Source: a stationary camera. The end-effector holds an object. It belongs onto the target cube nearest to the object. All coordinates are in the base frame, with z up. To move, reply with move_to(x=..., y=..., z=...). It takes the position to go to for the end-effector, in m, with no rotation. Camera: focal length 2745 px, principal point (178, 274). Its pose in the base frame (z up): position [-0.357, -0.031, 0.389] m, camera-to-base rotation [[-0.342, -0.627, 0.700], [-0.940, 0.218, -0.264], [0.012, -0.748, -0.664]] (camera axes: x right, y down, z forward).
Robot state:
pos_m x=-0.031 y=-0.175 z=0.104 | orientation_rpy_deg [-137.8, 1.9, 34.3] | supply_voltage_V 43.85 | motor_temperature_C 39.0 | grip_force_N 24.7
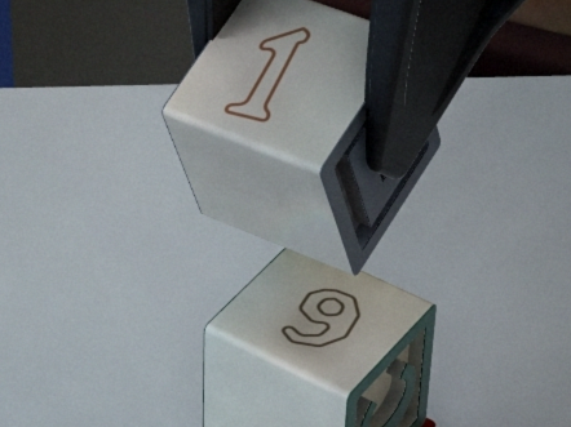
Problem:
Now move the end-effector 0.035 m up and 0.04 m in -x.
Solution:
move_to(x=-0.071, y=-0.175, z=0.139)
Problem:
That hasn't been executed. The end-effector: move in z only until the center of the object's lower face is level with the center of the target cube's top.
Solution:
move_to(x=-0.031, y=-0.175, z=0.074)
